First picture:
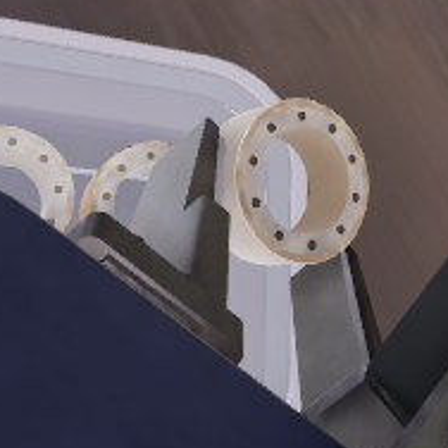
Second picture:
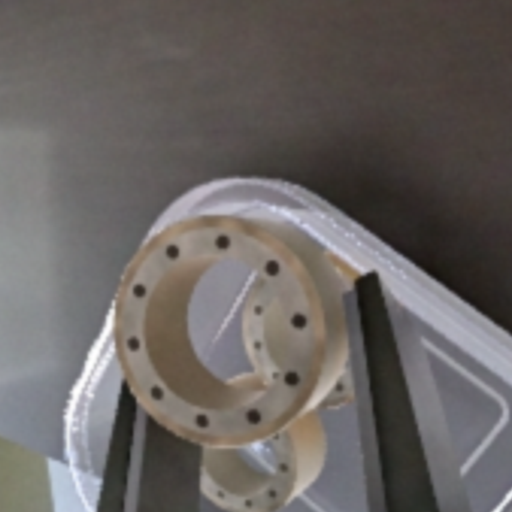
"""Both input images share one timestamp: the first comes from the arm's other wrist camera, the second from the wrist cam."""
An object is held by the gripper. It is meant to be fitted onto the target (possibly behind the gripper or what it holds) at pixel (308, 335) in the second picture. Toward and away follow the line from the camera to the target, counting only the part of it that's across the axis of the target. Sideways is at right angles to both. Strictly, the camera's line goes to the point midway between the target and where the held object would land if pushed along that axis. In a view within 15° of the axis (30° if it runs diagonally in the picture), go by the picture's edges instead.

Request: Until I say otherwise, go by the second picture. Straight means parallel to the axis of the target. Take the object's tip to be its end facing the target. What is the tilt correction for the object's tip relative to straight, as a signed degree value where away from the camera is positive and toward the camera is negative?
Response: -12°
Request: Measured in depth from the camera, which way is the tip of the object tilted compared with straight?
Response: Away from the camera
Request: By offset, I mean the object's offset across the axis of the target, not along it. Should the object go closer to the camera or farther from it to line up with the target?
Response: Farther
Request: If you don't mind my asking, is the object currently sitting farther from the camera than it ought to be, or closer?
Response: closer
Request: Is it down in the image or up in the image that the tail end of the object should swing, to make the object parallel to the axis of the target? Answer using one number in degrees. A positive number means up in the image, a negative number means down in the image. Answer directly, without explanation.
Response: -1
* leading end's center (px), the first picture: [267, 186]
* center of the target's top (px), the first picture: [158, 205]
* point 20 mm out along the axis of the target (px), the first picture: [177, 192]
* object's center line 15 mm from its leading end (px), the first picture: [300, 180]
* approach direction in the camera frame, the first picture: [-0.46, 0.28, 0.84]
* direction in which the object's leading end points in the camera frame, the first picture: [-0.61, 0.16, 0.78]
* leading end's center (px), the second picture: [250, 322]
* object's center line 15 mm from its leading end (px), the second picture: [218, 331]
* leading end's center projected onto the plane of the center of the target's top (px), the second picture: [344, 287]
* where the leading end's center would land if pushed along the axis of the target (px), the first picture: [211, 215]
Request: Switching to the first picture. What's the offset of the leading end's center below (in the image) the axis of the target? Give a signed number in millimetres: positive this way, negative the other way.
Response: +10.8
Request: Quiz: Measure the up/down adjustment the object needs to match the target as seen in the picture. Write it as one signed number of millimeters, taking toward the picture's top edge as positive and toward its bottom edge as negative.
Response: +10.8 mm
